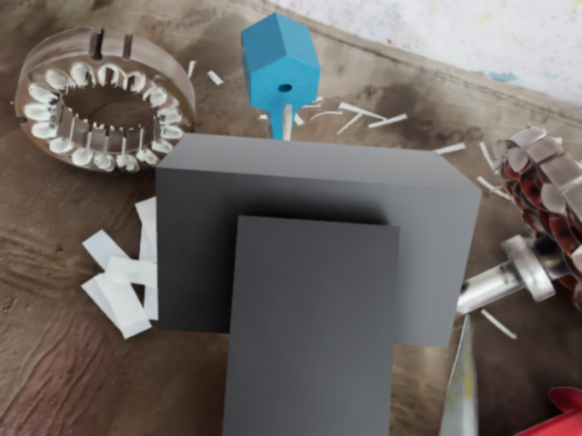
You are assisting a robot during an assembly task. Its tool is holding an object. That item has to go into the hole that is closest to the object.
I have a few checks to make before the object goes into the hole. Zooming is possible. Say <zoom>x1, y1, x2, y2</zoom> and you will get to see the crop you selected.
<zoom>240, 60, 340, 160</zoom>
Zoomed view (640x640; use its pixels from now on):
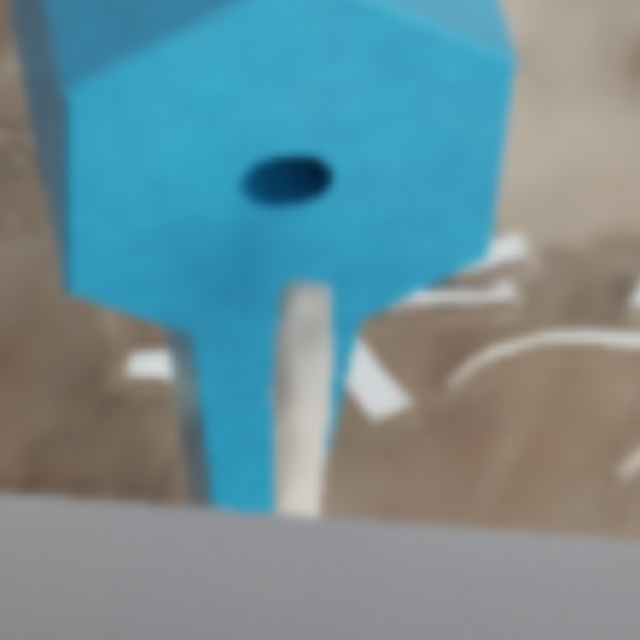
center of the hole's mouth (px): x=286, y=181
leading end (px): x=306, y=283
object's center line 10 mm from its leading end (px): x=302, y=377
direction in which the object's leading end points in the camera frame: [0.03, -0.85, 0.52]
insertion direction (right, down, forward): [-0.18, -0.83, 0.54]
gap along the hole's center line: 9.6 mm
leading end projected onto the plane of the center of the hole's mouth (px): x=285, y=201
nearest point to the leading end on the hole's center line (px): x=307, y=264
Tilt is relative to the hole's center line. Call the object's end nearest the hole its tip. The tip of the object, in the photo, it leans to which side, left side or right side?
right
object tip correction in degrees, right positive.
-12
